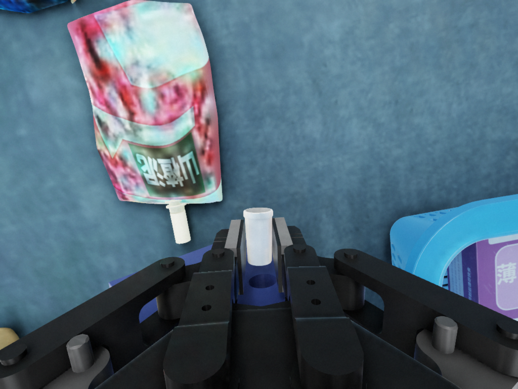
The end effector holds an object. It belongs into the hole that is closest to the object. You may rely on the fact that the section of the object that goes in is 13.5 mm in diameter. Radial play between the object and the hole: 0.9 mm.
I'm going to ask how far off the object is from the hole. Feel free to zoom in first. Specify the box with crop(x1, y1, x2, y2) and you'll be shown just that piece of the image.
crop(210, 180, 340, 310)
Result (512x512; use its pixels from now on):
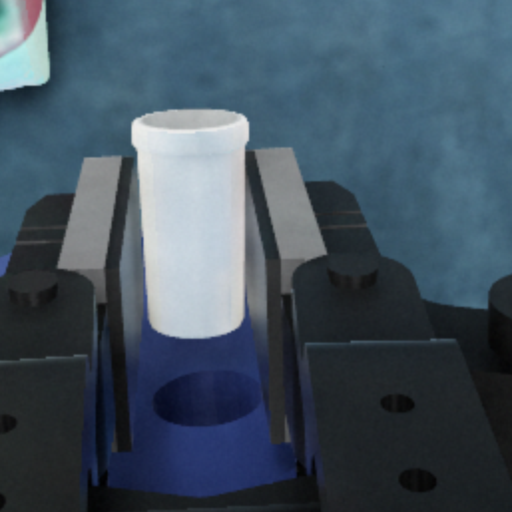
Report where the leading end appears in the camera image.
[196, 322]
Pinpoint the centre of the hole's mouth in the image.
[207, 397]
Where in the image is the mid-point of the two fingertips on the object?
[192, 240]
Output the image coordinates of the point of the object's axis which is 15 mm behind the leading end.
[192, 213]
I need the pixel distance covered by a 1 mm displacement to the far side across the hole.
3.6
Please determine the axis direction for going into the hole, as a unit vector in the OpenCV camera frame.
[0.10, 0.97, 0.21]
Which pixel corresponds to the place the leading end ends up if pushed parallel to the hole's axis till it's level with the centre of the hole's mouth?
[205, 404]
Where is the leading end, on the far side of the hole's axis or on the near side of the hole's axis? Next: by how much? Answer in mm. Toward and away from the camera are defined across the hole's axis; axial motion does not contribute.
1.8 mm to the near side
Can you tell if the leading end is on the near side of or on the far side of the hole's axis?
near side
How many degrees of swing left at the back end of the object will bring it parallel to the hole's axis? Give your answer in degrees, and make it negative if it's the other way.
4.3
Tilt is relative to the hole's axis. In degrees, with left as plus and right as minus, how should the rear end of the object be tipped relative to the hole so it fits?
+4.3°
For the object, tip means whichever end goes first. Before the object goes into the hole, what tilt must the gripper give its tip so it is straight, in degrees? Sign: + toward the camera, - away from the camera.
-3.6°
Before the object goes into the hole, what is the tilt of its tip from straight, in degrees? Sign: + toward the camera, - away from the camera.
+3.6°
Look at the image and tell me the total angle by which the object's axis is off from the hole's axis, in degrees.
5.6
